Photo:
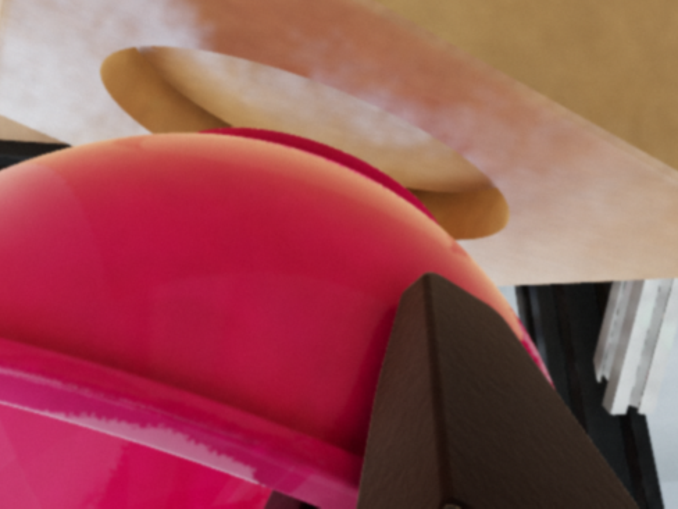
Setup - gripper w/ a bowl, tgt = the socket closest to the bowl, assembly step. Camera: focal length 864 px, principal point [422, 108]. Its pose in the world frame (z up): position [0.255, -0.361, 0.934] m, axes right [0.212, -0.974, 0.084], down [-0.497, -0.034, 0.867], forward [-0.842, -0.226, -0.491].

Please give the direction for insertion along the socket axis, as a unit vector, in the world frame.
[0.19, -0.35, -0.92]
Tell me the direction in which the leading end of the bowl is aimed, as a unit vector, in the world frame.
[-0.09, -0.35, -0.93]
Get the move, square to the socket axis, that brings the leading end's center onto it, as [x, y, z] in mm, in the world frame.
[0.1, 3.2, -1.2]
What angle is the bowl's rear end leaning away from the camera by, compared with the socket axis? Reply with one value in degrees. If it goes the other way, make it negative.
-16
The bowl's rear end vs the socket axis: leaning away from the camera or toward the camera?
toward
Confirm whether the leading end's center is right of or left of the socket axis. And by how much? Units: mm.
3.4 mm right
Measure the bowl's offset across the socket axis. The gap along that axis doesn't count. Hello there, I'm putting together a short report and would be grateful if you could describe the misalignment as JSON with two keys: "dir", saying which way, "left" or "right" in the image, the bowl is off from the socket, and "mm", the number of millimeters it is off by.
{"dir": "right", "mm": 3.4}
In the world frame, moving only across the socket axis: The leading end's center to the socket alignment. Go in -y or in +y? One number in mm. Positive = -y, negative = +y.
-3.2
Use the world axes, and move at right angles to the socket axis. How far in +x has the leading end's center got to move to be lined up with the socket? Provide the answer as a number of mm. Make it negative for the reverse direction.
0.1
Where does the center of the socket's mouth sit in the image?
[305, 158]
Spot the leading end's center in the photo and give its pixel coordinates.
[301, 224]
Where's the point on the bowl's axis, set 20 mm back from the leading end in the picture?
[258, 334]
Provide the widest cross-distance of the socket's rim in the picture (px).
436
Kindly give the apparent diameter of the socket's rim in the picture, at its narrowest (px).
123
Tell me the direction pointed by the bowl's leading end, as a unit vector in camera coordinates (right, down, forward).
[0.24, -0.75, 0.62]
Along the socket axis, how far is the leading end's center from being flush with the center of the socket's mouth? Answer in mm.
10.8 mm
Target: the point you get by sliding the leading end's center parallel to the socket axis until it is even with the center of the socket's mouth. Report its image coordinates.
[324, 165]
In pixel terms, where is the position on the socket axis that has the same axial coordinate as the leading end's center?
[281, 217]
